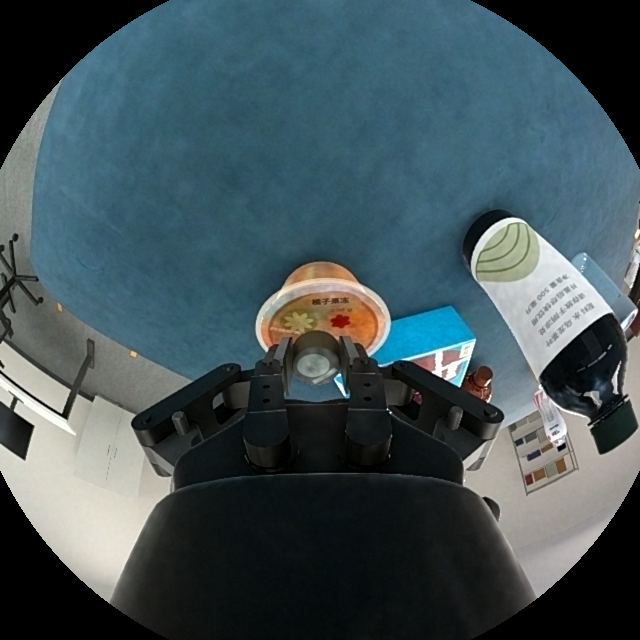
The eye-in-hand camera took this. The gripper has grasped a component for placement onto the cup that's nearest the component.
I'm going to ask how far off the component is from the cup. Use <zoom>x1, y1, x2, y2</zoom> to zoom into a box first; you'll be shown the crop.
<zoom>170, 180, 460, 470</zoom>
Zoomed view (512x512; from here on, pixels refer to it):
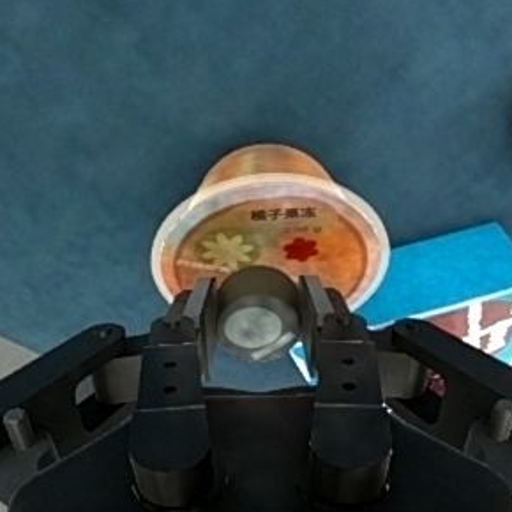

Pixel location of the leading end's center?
[258, 300]

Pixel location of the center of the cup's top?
[269, 276]

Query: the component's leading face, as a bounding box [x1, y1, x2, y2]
[216, 264, 299, 332]

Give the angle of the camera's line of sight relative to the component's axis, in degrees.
36

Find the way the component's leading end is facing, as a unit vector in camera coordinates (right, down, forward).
[-0.03, -0.48, 0.88]

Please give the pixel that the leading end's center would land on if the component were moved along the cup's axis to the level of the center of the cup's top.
[257, 276]

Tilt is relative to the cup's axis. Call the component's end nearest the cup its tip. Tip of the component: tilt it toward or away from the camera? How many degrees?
Toward, 18°

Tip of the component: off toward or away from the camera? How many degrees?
Away, 18°

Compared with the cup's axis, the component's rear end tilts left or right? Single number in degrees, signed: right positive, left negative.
0
